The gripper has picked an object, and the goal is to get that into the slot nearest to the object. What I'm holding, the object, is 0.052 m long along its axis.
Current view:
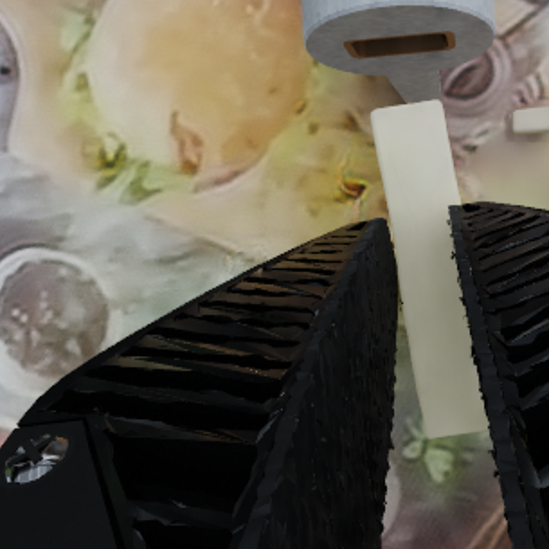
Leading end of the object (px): (405, 105)
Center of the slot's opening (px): (400, 45)
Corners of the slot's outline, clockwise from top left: (349, 41), (445, 32), (448, 48), (359, 57)
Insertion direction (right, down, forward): [-0.07, -1.00, 0.07]
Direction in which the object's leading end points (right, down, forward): [-0.17, -0.99, 0.04]
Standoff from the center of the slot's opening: 0.0090 m
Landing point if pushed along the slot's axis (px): (402, 49)
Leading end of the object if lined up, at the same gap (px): (404, 102)
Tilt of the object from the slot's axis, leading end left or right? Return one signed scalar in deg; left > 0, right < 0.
6
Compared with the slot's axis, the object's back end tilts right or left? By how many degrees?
Right, 6°
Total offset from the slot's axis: 0.0019 m
